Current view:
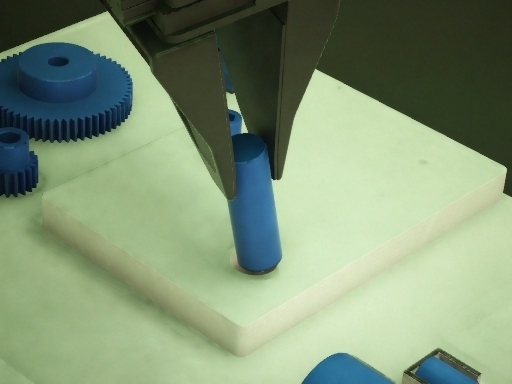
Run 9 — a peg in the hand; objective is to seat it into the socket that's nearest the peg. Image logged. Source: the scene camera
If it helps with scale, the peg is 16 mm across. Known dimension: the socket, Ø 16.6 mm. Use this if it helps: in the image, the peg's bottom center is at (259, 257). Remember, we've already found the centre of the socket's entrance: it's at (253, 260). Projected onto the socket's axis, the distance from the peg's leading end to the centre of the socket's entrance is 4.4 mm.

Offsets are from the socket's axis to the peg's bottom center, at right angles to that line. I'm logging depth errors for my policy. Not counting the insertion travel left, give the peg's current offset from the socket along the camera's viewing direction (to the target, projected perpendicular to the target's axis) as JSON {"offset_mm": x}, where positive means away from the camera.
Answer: {"offset_mm": -4}
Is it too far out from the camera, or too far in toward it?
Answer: Too far in toward the camera, 4 mm.
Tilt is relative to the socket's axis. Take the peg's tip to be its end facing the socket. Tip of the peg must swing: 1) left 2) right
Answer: 1
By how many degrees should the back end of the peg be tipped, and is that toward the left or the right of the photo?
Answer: 10.0°, toward the right.
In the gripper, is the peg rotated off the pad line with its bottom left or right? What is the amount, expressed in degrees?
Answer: Right, 1.3 degrees
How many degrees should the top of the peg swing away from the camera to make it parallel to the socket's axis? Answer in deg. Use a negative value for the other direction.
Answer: +8.0
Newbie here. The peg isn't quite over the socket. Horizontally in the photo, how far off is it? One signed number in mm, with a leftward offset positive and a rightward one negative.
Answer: -2 mm
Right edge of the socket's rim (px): (277, 262)
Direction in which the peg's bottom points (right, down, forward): [0.12, 0.75, 0.65]
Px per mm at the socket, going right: 2.8
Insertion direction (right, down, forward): [-0.06, 0.83, 0.55]
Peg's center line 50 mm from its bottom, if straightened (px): (269, 135)
